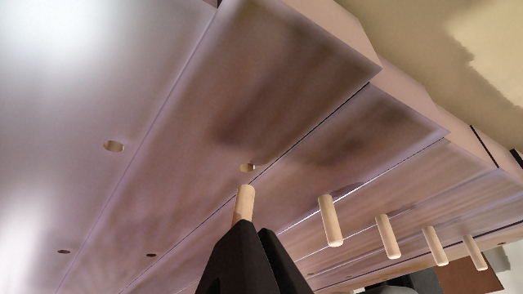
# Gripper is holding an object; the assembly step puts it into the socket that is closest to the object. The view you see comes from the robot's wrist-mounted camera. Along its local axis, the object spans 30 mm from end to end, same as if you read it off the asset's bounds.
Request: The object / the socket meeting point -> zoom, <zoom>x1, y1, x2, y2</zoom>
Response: <zoom>200, 150, 300, 250</zoom>
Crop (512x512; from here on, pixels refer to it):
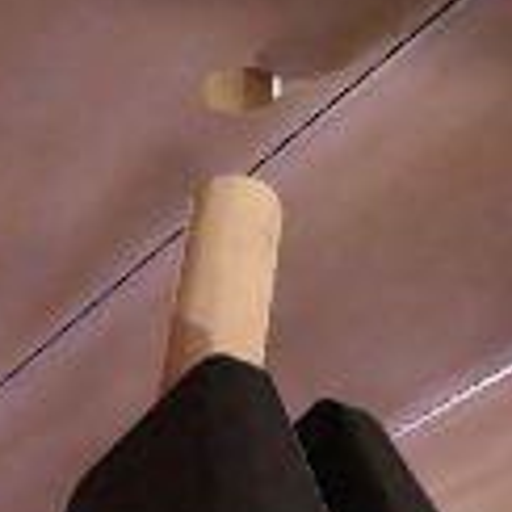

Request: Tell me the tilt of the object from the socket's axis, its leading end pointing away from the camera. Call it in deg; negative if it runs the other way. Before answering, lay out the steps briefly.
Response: If it were straight, the object would be seen about 61° from end-on
It's seen about 59° from end-on
Its back end leans 61 - 59 = 2° closer to the camera, so its leading end points farther from the camera
So: 2

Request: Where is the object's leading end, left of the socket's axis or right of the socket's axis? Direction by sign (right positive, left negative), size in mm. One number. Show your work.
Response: Leading end at (238, 194), socket at (240, 90)
Gap along the axis ≈ 7.4 mm
Pushed straight in, it lands at (231, 93)
Its miss has a component of 8.8 px left
Scale that way ≈ 15.52 px/mm
Offset = 8.8 / 15.52 = 0.6 mm
So: -0.6

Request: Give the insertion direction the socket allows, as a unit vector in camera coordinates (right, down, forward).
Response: [-0.09, -0.80, 0.60]

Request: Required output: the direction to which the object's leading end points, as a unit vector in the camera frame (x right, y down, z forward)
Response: [0.10, -0.77, 0.63]
